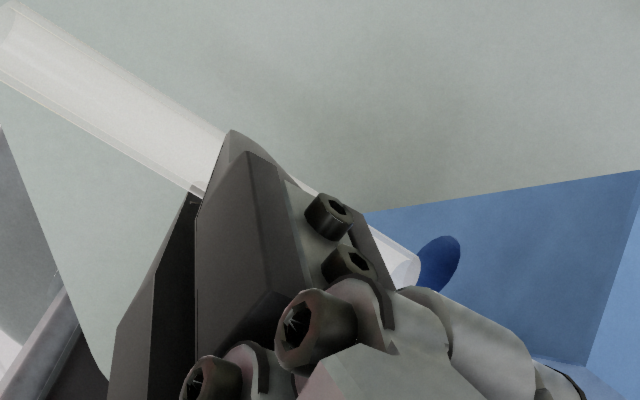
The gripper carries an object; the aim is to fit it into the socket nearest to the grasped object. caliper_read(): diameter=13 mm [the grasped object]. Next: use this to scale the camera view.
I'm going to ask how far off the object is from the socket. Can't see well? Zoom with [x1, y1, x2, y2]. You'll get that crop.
[310, 190, 510, 390]
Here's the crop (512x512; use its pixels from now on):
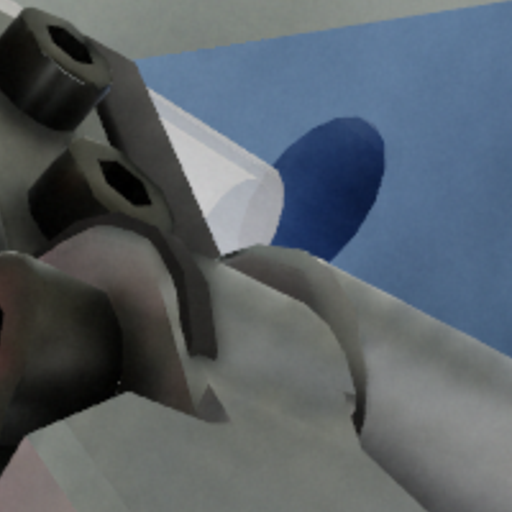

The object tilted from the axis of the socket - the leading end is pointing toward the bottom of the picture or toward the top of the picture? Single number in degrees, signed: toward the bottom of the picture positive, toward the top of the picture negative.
-3.7

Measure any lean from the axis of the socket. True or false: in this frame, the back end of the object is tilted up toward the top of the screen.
False

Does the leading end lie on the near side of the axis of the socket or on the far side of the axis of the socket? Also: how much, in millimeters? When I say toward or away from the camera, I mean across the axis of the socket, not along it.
near side, 4.4 mm

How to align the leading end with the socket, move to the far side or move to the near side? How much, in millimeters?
far side, 4.4 mm

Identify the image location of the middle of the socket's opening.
(308, 200)

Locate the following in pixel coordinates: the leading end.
(230, 231)

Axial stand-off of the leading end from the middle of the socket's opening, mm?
7.0 mm

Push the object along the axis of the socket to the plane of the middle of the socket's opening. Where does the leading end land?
(289, 273)

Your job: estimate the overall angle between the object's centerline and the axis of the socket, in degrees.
3.8 degrees
